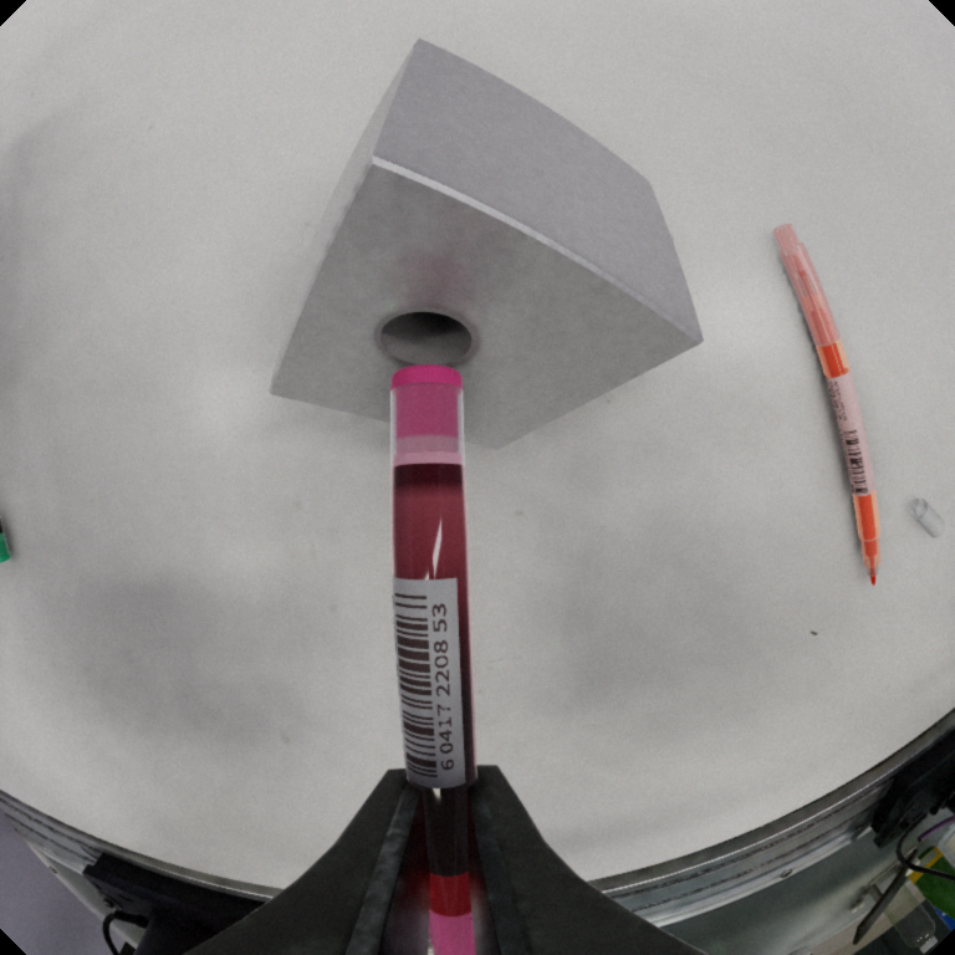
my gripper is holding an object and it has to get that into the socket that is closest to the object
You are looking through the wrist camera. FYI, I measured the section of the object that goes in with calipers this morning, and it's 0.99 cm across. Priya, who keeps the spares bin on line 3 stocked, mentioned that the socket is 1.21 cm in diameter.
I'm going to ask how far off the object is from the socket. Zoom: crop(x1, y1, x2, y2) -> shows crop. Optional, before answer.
crop(190, 300, 620, 730)
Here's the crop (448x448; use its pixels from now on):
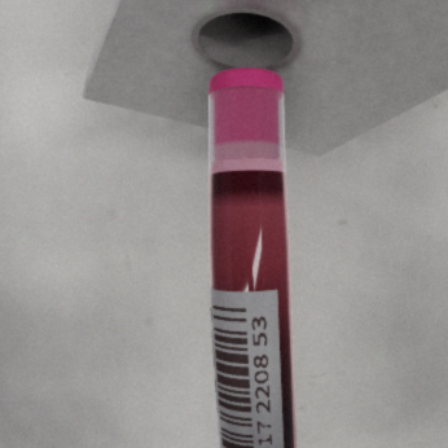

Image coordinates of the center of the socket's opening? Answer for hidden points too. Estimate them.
(245, 42)

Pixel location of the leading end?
(246, 77)

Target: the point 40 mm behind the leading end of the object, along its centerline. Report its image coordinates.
(255, 381)

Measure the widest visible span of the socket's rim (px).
95 px

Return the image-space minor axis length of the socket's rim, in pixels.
55 px

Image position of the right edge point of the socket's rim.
(292, 46)

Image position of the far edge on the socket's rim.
(243, 67)

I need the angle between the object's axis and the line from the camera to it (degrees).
73°

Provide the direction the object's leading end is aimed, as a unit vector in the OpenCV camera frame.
[-0.03, -1.00, 0.07]

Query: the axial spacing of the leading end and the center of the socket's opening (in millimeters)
2.6 mm

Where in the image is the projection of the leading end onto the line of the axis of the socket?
(243, 59)

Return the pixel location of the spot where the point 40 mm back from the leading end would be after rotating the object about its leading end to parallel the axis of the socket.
(231, 400)

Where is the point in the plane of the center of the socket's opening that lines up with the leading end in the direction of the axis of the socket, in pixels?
(247, 61)

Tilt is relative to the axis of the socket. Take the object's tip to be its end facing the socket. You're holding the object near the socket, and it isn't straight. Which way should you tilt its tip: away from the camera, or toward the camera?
away

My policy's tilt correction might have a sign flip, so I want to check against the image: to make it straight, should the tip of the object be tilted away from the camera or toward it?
The tip should be tilted away from the camera.

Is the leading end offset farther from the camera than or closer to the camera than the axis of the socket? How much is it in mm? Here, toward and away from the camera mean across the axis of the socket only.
Farther, 4.3 mm

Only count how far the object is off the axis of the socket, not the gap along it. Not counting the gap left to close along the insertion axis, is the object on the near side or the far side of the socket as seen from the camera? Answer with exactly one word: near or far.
far

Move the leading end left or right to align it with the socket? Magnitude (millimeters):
Left, 0.5 mm

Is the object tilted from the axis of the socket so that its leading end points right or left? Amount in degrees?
Left, 4°

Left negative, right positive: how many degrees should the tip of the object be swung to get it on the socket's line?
4°
